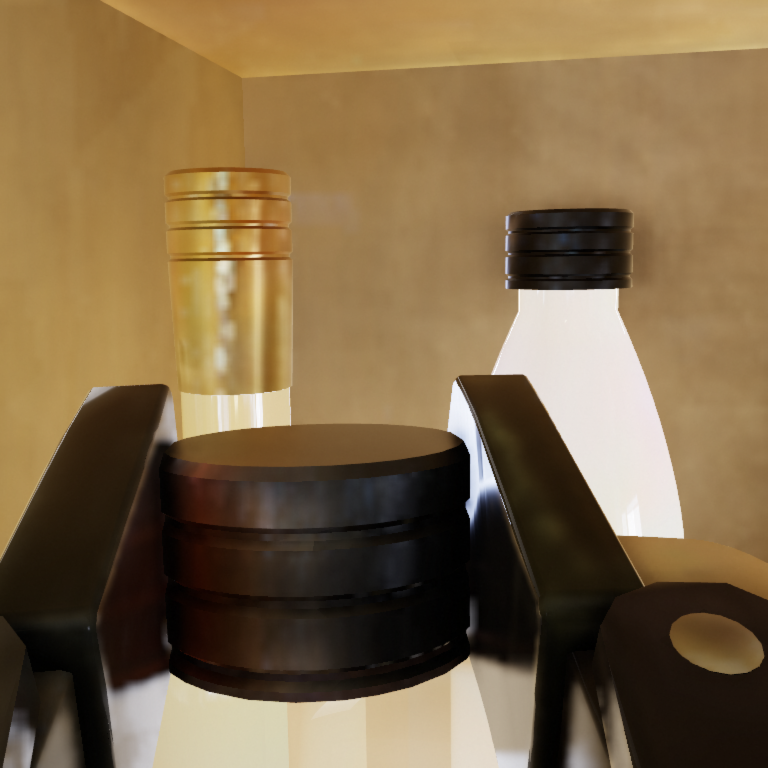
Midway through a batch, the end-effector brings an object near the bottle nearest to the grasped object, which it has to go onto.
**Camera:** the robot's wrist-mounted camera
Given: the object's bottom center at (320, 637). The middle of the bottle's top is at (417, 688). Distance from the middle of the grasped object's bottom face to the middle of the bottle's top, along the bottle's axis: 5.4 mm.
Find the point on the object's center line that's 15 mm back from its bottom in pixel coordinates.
(316, 482)

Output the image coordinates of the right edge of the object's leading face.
(476, 632)

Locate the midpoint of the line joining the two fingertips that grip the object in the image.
(316, 471)

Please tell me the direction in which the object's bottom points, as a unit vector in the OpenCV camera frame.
[0.02, 1.00, 0.08]

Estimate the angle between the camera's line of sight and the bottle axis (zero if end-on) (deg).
63°

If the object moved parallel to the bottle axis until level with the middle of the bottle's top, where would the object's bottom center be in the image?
(322, 691)

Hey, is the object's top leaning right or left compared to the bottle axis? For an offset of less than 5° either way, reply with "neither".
neither

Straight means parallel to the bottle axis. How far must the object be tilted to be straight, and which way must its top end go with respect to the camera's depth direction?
4 degrees, top end toward the camera

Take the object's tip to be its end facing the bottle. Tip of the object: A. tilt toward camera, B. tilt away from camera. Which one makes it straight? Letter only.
B
